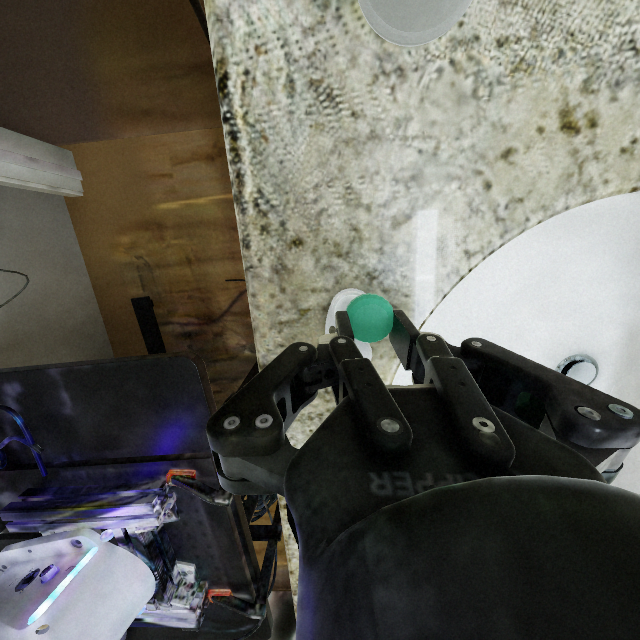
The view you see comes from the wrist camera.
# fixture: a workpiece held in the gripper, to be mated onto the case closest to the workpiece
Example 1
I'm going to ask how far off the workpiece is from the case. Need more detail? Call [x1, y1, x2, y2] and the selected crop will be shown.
[300, 280, 410, 390]
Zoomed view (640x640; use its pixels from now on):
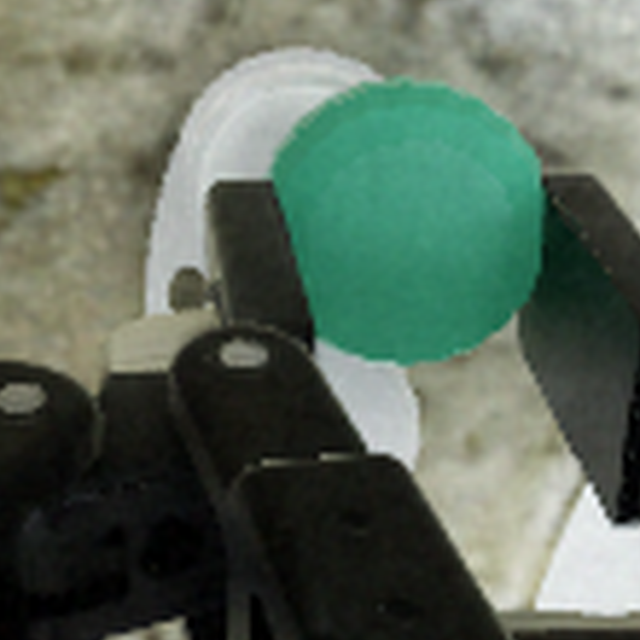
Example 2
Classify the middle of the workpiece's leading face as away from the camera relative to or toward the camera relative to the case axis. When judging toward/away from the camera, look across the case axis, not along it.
Away
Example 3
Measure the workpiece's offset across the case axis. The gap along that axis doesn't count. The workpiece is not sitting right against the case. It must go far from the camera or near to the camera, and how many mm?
Near to the camera, by 4.5 mm.
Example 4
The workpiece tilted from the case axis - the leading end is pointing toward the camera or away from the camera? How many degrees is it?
Away, 1°
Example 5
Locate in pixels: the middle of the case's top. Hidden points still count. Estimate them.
[301, 187]
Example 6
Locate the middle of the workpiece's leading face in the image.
[398, 216]
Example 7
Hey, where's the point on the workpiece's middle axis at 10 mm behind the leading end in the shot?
[410, 240]
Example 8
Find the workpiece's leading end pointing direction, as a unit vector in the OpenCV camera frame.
[0.05, -0.27, 0.96]
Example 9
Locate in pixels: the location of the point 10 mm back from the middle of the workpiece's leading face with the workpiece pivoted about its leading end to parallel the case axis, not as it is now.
[409, 242]
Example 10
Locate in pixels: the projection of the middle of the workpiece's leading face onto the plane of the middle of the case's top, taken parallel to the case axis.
[389, 197]
